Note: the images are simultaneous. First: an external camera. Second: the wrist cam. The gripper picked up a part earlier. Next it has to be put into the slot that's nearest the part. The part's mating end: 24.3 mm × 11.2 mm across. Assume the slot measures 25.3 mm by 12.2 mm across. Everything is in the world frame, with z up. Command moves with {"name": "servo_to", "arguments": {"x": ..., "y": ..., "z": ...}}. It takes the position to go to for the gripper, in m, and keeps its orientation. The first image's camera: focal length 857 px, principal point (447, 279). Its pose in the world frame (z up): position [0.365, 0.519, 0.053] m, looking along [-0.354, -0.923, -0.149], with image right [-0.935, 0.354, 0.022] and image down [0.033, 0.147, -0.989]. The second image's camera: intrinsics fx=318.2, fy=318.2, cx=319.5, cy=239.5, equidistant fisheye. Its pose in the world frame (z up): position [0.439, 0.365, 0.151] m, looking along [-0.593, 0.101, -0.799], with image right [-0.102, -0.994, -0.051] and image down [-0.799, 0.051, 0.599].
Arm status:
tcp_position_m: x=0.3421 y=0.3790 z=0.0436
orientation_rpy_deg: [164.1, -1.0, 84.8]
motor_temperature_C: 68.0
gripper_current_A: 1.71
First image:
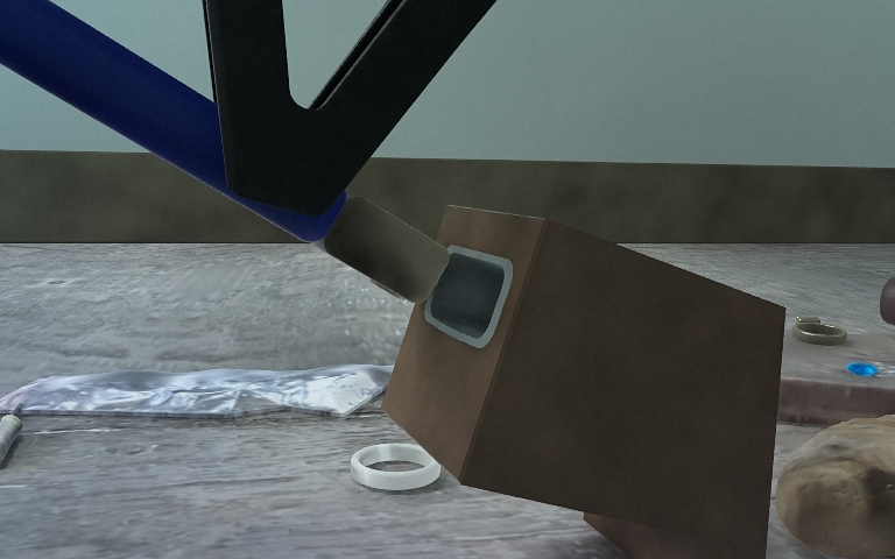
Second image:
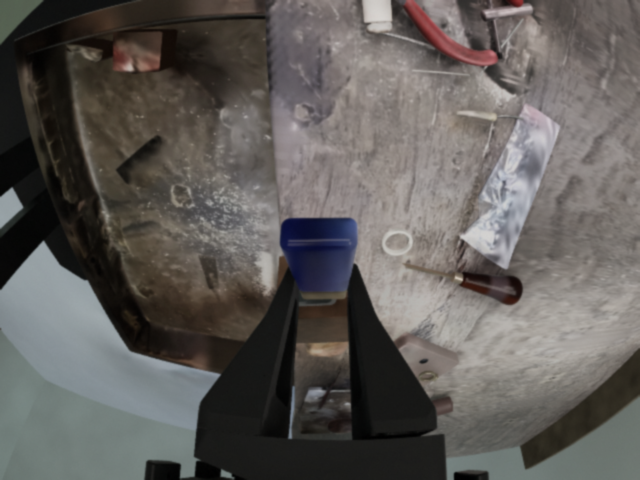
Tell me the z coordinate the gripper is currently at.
0.0436
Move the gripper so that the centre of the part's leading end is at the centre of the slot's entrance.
{"name": "servo_to", "arguments": {"x": 0.3376, "y": 0.3875, "z": 0.0417}}
